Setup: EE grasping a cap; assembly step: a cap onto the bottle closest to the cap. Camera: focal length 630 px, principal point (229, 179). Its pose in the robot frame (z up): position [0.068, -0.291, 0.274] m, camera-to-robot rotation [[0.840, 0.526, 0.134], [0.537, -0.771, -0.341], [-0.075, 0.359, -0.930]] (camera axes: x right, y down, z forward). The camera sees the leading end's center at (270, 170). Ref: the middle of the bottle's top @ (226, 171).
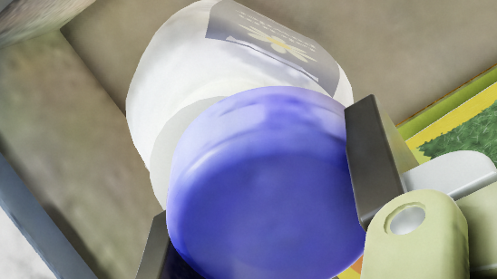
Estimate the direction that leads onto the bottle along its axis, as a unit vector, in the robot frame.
[0.00, 0.00, -1.00]

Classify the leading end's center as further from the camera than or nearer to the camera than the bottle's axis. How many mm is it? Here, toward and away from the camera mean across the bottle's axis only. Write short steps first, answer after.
Leading end at (270, 170), bottle at (226, 171)
Gap along the axis ≈ 18.2 mm
Pushed straight on, it lands at (271, 142)
Its miss has a component of 35.3 px nearer to the camera
Scale that way ≈ 4.11 px/mm
Offset = 35.3 / 4.11 = 8.6 mm
Answer: 8.6 mm nearer

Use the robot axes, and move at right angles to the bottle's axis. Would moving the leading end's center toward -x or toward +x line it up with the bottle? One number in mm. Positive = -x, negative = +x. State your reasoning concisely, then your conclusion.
Move to the right ≈ -9.3 mm, along [0.90, 0.43, 0.00]
Move further from the camera ≈ 8.6 mm, along [0.43, -0.90, 0.00]
x: -9.3 × 0.9 + 8.6 × 0.43 = -4.7 mm
Answer: 4.7

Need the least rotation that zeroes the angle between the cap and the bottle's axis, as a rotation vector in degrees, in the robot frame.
[-12, -14, 0]

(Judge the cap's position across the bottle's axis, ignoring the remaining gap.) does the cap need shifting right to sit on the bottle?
no

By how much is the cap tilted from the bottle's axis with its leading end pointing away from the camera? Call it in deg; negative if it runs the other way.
-17

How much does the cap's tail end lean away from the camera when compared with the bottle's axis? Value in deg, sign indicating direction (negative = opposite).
17

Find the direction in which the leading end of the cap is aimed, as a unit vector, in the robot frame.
[-0.24, 0.20, -0.95]
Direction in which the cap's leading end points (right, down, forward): [-0.02, -0.63, 0.78]
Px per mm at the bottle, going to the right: 4.3
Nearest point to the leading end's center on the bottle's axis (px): (219, 202)
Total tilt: 19 degrees
